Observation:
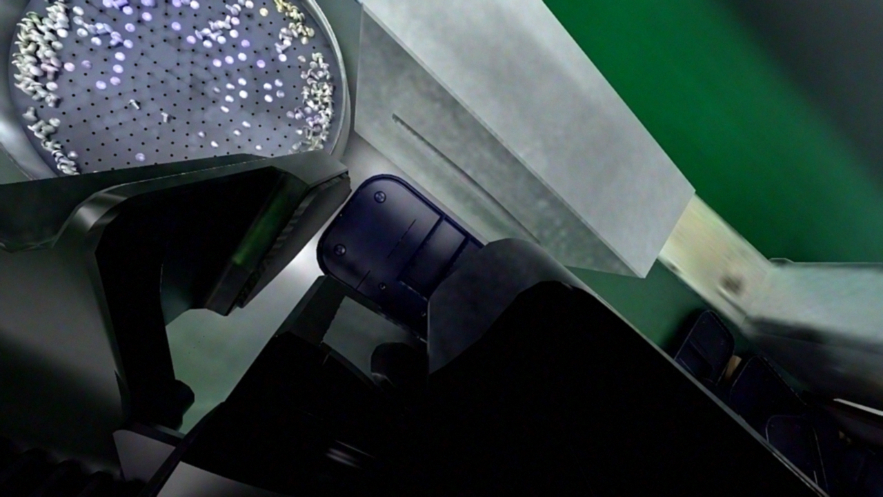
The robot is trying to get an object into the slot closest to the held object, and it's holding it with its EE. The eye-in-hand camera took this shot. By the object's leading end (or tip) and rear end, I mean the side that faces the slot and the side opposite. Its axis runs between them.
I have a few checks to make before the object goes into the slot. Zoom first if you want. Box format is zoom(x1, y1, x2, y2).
zoom(350, 40, 640, 330)
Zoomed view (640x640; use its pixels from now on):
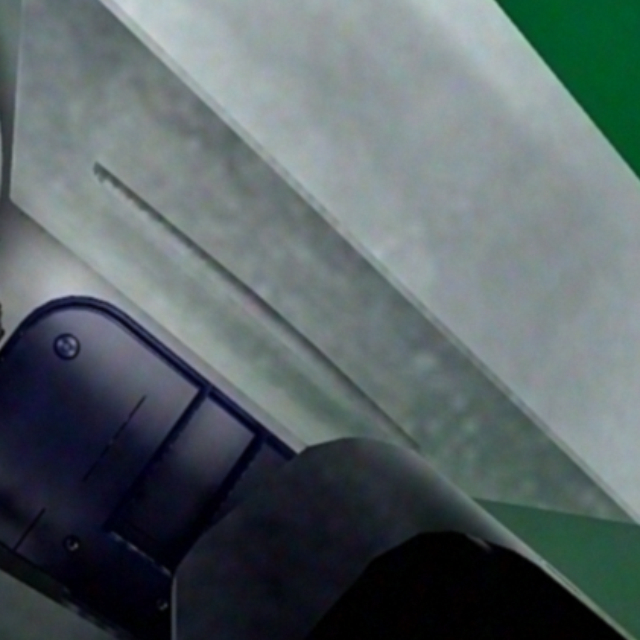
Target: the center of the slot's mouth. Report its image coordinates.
(277, 325)
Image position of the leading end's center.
(237, 405)
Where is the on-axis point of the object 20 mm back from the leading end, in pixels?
(167, 505)
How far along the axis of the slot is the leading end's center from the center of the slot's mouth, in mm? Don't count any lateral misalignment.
12.6 mm
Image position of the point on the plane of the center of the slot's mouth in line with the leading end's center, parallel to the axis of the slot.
(279, 344)
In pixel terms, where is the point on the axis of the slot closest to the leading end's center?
(231, 389)
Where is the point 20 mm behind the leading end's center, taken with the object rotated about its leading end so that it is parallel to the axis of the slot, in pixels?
(166, 504)
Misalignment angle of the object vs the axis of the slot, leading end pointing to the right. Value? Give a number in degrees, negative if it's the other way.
0
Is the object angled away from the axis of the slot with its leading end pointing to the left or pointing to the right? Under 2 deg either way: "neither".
neither
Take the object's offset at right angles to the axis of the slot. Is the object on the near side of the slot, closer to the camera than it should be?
No
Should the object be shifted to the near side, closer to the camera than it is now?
Yes
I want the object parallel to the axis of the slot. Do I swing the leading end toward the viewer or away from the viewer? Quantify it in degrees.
1 deg toward
